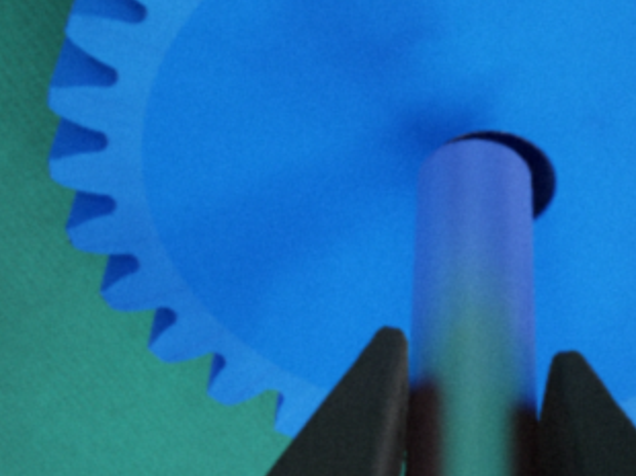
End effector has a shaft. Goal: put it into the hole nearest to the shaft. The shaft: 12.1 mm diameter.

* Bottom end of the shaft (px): (474, 178)
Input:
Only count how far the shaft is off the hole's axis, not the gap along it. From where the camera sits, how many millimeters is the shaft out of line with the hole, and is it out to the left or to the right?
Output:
2 mm, to the left
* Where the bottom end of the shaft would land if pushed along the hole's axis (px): (474, 138)
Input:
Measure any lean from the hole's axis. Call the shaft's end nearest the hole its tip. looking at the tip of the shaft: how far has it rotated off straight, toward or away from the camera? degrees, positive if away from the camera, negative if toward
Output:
-4.4°
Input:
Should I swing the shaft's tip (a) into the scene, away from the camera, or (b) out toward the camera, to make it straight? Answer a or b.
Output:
a
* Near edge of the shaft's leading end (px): (474, 136)
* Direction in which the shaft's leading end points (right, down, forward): [-0.01, -0.66, 0.75]
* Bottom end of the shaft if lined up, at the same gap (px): (489, 224)
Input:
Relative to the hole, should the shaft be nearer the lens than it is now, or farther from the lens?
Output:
Farther
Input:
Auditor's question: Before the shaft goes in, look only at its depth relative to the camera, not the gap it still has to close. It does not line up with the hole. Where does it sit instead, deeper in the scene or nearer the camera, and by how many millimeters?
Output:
Nearer the camera, 6 mm
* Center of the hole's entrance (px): (489, 184)
